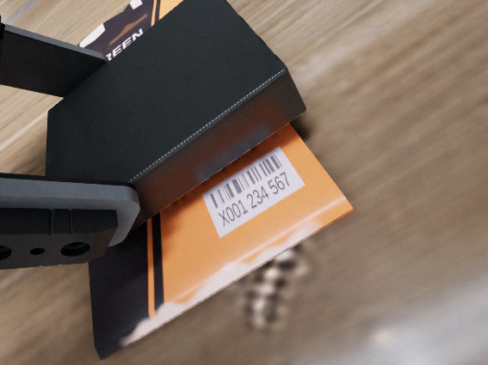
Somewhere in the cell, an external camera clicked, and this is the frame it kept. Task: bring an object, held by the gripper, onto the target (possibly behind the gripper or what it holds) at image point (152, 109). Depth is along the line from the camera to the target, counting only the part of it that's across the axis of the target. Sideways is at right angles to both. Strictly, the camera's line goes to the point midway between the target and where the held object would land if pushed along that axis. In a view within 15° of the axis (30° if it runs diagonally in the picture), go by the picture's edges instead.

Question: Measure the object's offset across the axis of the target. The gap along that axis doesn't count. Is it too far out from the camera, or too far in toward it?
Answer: Too far in toward the camera, 25.4 mm.

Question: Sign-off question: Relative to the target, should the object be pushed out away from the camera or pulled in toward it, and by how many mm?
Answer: Out away from the camera, 25.4 mm
